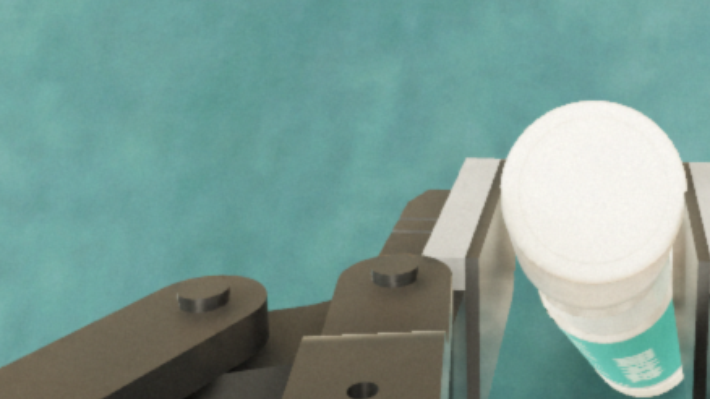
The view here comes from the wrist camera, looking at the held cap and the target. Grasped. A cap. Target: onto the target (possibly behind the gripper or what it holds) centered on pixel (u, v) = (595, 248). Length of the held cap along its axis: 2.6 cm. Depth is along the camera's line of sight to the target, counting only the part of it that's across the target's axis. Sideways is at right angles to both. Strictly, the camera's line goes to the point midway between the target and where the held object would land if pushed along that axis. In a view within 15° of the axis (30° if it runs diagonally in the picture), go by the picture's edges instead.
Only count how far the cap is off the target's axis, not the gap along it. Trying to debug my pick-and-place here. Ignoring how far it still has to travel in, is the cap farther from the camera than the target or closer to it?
Farther

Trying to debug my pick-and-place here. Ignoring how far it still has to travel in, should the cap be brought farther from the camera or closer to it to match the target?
Closer

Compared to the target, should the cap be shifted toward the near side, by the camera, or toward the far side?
Toward the near side, 2 mm.

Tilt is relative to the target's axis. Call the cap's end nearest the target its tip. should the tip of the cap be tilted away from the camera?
no

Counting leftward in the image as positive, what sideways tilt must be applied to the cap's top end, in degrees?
5°

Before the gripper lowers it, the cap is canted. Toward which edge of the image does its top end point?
Right

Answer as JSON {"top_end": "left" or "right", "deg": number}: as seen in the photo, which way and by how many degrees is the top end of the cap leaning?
{"top_end": "right", "deg": 5}

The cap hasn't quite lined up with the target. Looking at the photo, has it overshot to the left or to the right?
It has overshot to the right.

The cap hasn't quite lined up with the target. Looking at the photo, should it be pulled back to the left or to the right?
It should be pulled back to the left.

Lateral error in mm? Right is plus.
1 mm
